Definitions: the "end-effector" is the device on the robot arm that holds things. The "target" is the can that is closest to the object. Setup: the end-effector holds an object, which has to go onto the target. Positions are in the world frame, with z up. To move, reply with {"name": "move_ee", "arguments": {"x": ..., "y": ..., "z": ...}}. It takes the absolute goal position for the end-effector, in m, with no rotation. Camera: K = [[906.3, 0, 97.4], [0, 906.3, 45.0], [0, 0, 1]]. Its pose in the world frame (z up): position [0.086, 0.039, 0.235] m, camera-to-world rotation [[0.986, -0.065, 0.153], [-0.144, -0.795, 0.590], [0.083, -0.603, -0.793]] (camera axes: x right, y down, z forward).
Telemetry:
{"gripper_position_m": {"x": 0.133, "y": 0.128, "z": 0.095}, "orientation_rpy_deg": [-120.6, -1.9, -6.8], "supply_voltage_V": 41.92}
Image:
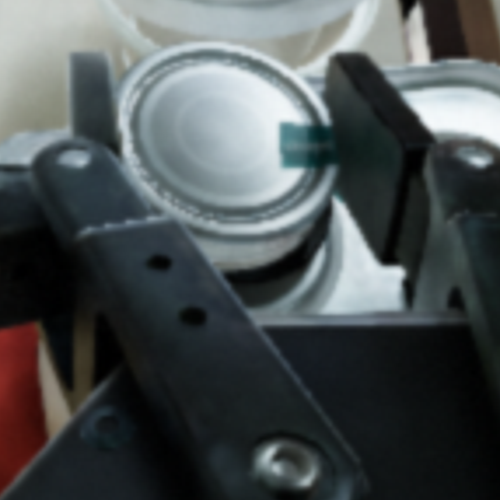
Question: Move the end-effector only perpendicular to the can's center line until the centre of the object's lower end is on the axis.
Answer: {"name": "move_ee", "arguments": {"x": 0.138, "y": 0.125, "z": 0.095}}

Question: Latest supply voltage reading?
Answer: 41.92 V
